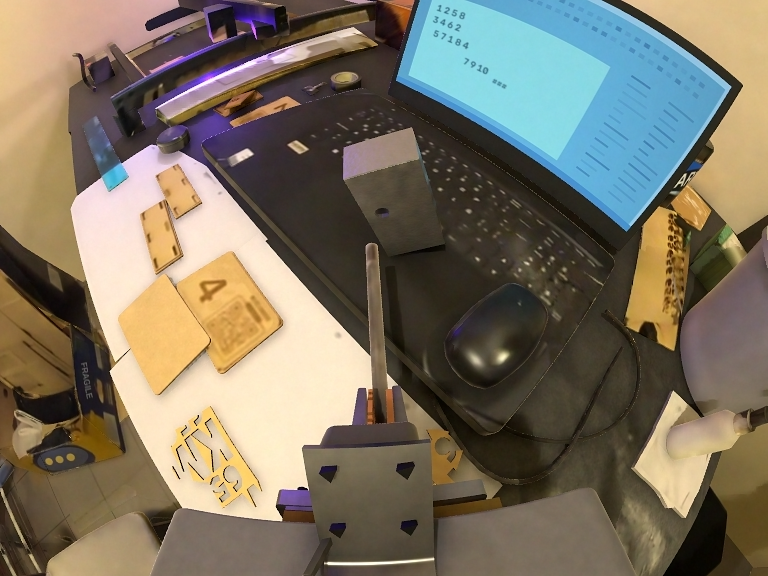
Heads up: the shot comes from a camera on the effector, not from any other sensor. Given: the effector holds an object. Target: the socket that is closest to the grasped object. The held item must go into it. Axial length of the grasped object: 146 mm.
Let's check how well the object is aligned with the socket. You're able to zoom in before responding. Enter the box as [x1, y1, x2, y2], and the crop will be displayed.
[310, 180, 430, 300]
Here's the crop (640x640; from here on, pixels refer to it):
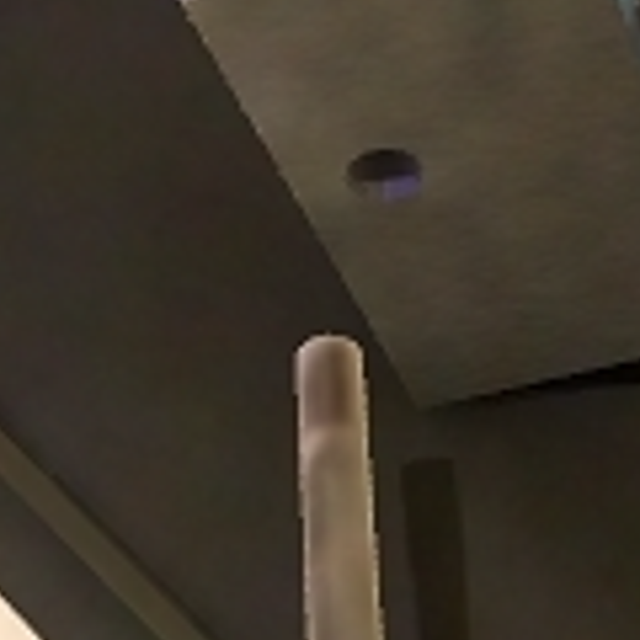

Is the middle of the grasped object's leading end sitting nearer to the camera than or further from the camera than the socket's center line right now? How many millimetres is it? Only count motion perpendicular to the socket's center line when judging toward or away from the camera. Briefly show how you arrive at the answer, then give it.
Leading end at (329, 356), socket at (384, 175)
Gap along the axis ≈ 31.0 mm
Pushed straight in, it lands at (317, 167)
Its miss has a component of 12.9 px nearer to the camera
Scale that way ≈ 4.9 px/mm
Offset = 12.9 / 4.9 = 2.6 mm
Answer: 2.6 mm nearer

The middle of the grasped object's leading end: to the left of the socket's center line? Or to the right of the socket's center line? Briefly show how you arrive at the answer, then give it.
Leading end at (329, 356), socket at (384, 175)
Gap along the axis ≈ 31.0 mm
Pushed straight in, it lands at (317, 167)
Its miss has a component of 66.0 px to the left
Scale that way ≈ 7.51 px/mm
Offset = 66.0 / 7.51 = 8.8 mm
Answer: left

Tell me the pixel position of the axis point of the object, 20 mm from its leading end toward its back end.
(336, 486)

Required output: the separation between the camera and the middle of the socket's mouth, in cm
24.4 cm

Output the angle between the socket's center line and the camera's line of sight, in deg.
49

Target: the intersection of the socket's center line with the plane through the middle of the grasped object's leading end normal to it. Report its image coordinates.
(400, 363)

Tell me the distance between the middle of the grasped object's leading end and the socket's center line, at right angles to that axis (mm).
9.2
